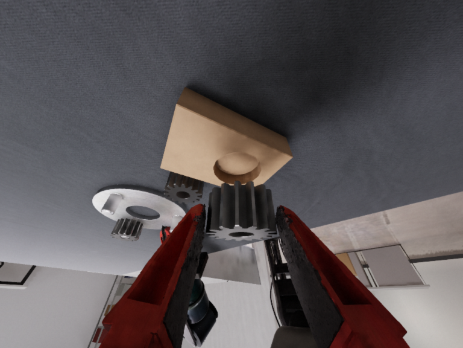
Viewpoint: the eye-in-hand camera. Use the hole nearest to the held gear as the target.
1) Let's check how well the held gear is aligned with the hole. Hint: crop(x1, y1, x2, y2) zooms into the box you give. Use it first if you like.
crop(110, 60, 320, 270)
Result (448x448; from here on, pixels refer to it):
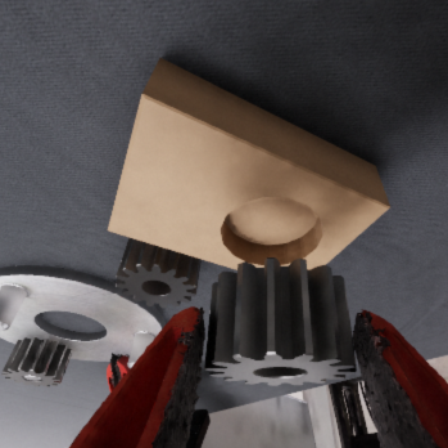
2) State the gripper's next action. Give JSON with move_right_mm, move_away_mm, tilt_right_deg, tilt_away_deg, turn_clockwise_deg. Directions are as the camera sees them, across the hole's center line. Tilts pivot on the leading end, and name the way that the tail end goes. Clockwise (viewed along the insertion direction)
{"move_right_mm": -1.9, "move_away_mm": 14.9, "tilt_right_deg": 1, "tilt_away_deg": -8, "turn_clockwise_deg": 0}
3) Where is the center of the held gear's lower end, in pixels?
(278, 289)
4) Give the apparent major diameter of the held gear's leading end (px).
133 px
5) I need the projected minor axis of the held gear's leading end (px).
56 px
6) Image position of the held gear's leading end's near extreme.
(277, 256)
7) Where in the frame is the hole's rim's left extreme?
(220, 237)
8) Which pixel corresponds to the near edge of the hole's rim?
(270, 196)
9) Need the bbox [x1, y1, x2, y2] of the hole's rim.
[221, 197, 322, 266]
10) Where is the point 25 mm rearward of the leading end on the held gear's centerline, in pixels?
(280, 370)
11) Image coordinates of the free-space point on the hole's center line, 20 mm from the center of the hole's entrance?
(272, 273)
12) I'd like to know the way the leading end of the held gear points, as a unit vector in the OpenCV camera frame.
[0.01, -0.84, 0.53]
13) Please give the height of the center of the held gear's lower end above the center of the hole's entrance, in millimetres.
36.7 mm
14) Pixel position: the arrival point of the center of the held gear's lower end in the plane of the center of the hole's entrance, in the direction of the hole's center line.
(275, 210)
